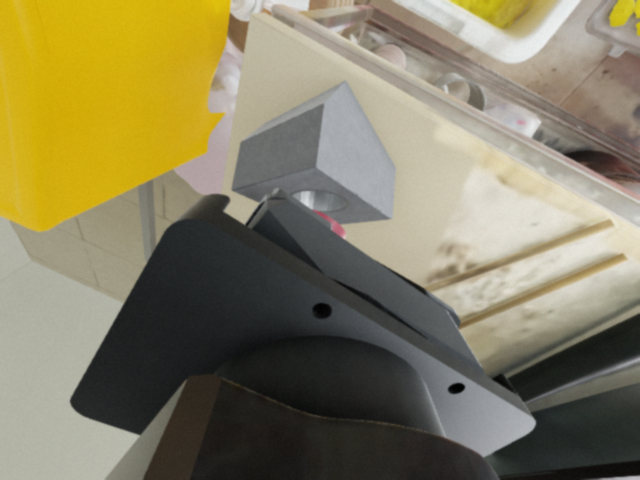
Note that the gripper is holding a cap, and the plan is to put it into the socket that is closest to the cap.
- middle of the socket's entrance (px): (318, 202)
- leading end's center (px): (320, 223)
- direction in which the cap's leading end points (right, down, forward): [0.46, -0.84, 0.28]
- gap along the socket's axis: 17.6 mm
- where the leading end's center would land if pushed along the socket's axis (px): (323, 195)
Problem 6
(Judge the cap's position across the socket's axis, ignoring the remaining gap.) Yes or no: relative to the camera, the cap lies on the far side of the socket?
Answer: No
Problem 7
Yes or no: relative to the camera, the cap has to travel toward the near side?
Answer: No
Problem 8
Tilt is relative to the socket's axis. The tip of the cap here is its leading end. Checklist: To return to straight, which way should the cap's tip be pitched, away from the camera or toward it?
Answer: The tip should be pitched 4° toward the camera.
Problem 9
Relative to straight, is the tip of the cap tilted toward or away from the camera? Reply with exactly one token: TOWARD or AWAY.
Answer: AWAY
